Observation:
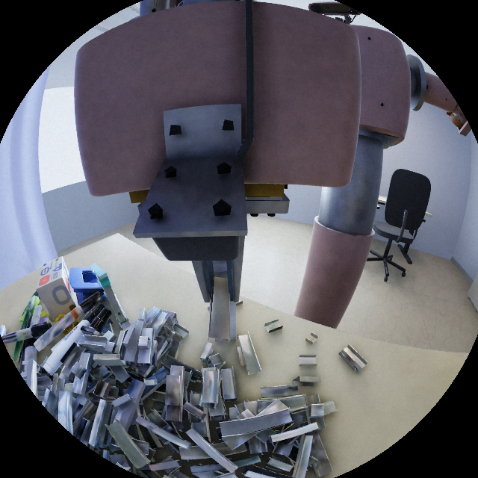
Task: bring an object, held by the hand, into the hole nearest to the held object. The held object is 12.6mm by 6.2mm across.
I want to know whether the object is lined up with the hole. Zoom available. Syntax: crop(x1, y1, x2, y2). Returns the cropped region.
crop(180, 250, 280, 350)
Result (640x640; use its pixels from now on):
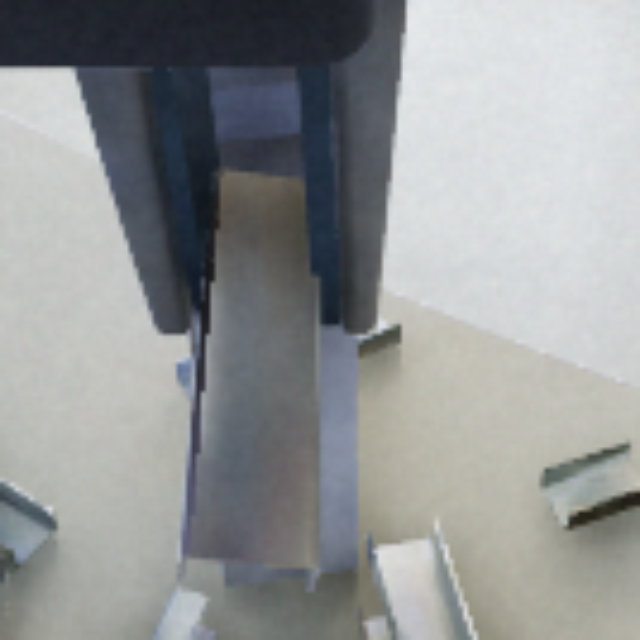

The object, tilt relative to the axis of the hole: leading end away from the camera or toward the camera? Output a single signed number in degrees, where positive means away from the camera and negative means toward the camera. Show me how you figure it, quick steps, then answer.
Leading end at [265, 192]
30 mm back along its center line: [254, 408]
If it were straight, that would be at [307, 372]
The difference has a component of 30.3 px away from the camera
At about 6.81 px/mm, that's 30.3 / 6.81 = 4.4 mm
Its tail end leans asin(4.4 / 30) = 8° that way, so its leading end points toward the camera
Answer: -8

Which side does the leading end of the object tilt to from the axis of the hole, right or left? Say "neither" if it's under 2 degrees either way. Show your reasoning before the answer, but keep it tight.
Leading end at [265, 192]
30 mm back along its center line: [254, 408]
If it were straight, that would be at [307, 372]
The difference has a component of 61.3 px left
At about 10.14 px/mm, that's 61.3 / 10.14 = 6.0 mm
Its tail end leans asin(6.0 / 30) = 12° that way, so its leading end points right
Answer: right

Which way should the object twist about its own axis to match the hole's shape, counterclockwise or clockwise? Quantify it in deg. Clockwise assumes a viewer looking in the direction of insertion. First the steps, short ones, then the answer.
Across its leading end, its midline runs from [212, 186] to [318, 199]
Matched to the hole, that would run from [212, 192] to [319, 193]
So it's rolled about 10° clockwise
Answer: counterclockwise, 10 degrees

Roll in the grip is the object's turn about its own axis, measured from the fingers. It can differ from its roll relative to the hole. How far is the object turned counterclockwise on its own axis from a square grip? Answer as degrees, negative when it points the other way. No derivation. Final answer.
-12
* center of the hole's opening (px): [268, 111]
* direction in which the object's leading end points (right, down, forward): [-0.03, -0.55, 0.83]
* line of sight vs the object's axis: 47 degrees
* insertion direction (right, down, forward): [-0.21, -0.39, 0.90]
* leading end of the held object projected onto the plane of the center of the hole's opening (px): [249, 118]
